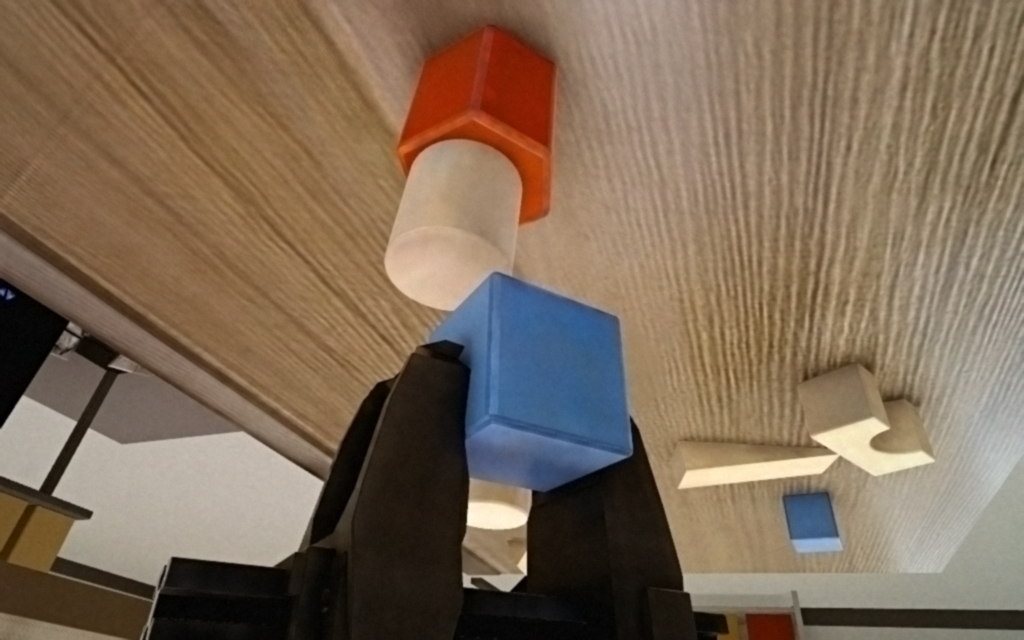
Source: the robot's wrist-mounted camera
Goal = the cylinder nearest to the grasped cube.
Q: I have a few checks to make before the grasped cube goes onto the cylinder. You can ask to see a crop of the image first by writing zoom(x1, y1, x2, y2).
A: zoom(220, 70, 790, 640)
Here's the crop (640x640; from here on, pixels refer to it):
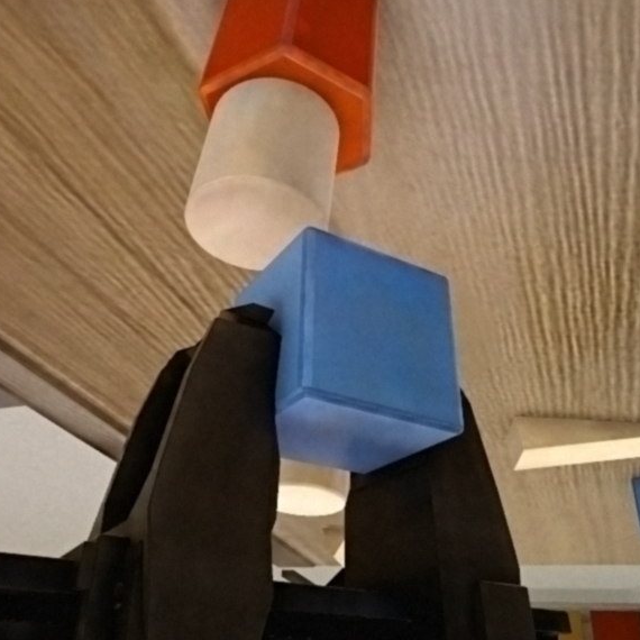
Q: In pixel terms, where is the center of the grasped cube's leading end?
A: (338, 287)
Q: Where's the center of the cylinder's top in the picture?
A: (255, 229)
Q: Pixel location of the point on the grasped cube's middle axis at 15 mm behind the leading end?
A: (338, 362)
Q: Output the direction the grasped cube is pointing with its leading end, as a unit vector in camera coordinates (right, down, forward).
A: [0.01, -0.85, 0.53]
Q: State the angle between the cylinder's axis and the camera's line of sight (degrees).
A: 50
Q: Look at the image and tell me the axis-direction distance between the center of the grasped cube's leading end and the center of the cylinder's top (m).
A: 0.015
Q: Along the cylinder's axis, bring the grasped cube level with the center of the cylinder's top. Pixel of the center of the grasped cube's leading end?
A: (344, 223)
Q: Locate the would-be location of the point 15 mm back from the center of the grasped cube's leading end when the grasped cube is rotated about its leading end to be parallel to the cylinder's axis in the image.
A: (332, 358)
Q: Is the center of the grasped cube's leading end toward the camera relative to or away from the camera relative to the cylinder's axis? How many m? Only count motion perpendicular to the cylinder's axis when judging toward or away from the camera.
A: 0.006 m toward
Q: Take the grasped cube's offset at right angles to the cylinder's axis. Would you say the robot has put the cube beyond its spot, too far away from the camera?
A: No
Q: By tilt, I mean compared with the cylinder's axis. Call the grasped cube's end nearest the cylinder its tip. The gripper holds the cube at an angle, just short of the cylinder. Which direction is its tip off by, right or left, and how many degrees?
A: Left, 5 degrees
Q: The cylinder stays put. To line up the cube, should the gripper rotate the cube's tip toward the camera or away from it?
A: Rotate the tip 4° away from the camera.
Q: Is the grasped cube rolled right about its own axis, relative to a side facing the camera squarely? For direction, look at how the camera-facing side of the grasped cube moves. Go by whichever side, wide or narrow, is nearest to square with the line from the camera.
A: Yes
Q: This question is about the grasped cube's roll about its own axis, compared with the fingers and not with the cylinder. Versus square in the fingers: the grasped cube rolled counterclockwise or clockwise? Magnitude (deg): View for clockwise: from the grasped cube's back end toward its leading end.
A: 1 deg counterclockwise
